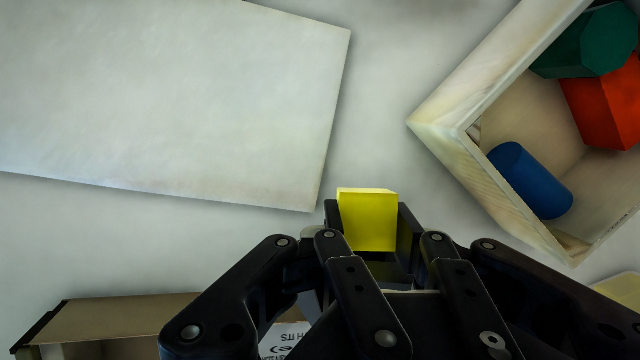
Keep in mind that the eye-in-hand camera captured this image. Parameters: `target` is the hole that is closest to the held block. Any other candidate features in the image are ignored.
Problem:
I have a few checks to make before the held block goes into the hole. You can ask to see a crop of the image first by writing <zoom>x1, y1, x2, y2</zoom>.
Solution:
<zoom>250, 150, 400, 300</zoom>
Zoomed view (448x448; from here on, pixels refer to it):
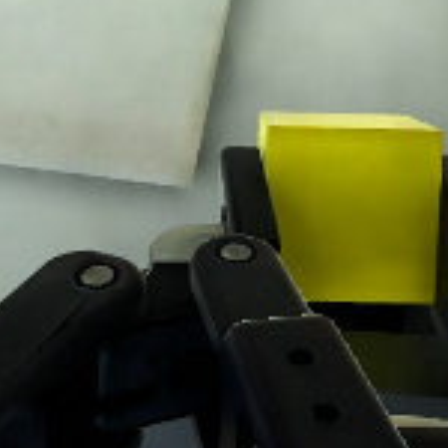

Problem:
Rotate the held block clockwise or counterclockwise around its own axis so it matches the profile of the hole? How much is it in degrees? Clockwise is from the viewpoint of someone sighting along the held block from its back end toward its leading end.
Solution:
clockwise, 2°

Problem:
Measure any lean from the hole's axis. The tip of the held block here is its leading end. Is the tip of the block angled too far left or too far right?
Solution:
Too far right

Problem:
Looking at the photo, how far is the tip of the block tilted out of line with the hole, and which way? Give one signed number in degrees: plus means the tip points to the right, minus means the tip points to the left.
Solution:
3°

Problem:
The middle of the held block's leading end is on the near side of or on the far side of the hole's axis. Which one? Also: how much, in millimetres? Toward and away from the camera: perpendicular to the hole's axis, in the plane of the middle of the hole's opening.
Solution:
near side, 10.7 mm

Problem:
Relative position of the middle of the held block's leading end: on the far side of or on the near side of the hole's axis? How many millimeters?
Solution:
near side, 10.7 mm

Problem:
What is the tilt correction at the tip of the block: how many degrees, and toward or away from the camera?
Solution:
12° away from the camera

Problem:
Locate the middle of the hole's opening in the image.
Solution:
[338, 287]

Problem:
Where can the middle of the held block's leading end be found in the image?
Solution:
[337, 279]

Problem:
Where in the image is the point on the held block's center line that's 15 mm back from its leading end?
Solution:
[341, 198]

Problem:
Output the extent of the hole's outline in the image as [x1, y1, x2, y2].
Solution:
[252, 245, 440, 337]

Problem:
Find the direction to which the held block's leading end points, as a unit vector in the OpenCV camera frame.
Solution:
[-0.03, 1.00, 0.06]

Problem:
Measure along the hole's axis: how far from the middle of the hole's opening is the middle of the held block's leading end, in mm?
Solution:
6.7 mm

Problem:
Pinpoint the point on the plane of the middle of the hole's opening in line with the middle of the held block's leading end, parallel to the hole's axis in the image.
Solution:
[334, 312]
